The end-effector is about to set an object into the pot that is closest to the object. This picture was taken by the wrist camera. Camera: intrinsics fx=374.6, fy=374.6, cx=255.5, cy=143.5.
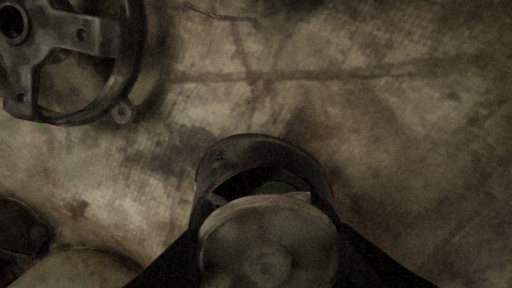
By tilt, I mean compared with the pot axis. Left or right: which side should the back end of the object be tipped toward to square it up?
Left
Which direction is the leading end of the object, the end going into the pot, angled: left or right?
left
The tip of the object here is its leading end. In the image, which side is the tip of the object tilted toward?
Left
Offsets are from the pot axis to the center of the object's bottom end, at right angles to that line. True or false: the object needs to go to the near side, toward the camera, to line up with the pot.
False
